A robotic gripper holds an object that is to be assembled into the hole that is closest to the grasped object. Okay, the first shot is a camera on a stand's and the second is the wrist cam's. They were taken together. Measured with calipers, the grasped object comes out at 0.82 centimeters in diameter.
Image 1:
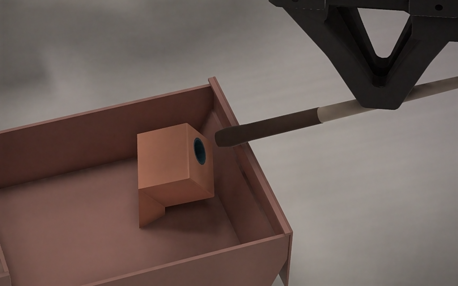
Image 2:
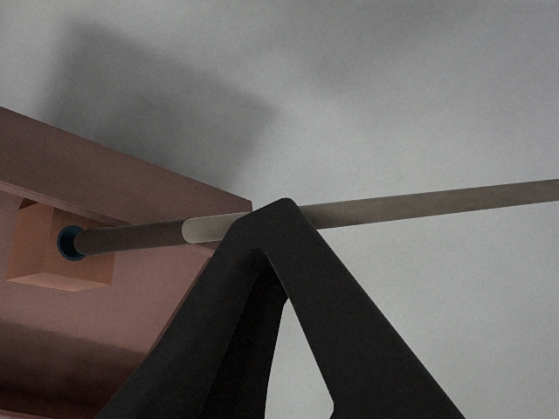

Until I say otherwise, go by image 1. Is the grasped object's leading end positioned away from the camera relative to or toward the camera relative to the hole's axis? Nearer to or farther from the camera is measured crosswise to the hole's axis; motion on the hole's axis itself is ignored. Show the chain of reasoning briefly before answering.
Image 1: leading end at [218, 139], hole at [199, 151]
Image 2: leading end at [83, 242], hole at [74, 243]
Let g be the gap along the axis, d the offset away from image 1's camera, and s the offset downward in image 1
s ≈ -2.9 mm
In image 1 it looks 8.5 mm out along the axis: 0.92 g + 0.39 d = 8.5
In image 2 it looks 0.6 mm across the axis (down is positive): -1.0 d = 0.6
Solving: g = 9.5 mm, d = -0.6 mm
Final answer: Toward
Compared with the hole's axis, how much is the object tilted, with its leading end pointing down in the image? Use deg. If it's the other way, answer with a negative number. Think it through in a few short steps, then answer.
Leading end at [218, 139]
50 mm back along its center line: [331, 112]
If it were straight, that would be at [334, 113]
The difference has a component of 1.8 px up in the image
At about 2.56 px/mm, that's 1.8 / 2.56 = 0.7 mm
Its back end leans asin(0.7 / 50) = 1° that way, so its leading end points down in the image
Final answer: +1
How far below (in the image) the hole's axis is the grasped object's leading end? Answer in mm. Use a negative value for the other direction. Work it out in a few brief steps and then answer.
Leading end at [218, 139], hole at [199, 151]
Gap along the axis ≈ 9.5 mm
Pushed straight in, it lands at [197, 144]
Its miss has a component of 7.2 px up in the image
Scale that way ≈ 2.46 px/mm
Offset = 7.2 / 2.46 = 2.9 mm
Final answer: -2.9
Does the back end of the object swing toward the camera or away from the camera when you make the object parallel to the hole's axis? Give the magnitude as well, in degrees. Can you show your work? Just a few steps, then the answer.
Leading end at [218, 139]
50 mm back along its center line: [331, 112]
If it were straight, that would be at [334, 113]
The difference has a component of 2.8 px toward the camera
At about 0.76 px/mm, that's 2.8 / 0.76 = 3.7 mm
Its back end leans asin(3.7 / 50) = 4° that way, so its leading end points away from the camera
Final answer: Away, 4°
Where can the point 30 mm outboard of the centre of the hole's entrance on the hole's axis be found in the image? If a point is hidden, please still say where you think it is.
[267, 136]
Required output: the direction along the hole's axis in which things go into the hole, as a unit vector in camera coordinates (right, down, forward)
[-0.91, 0.20, 0.37]
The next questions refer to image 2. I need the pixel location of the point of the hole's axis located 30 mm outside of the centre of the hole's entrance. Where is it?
[134, 228]
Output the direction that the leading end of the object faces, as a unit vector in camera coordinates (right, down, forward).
[-0.80, 0.10, 0.59]
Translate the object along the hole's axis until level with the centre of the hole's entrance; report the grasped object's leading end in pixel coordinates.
[66, 247]
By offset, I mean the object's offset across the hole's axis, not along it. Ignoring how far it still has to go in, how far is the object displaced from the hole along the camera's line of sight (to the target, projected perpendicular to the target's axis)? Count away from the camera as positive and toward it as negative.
-2.9 mm
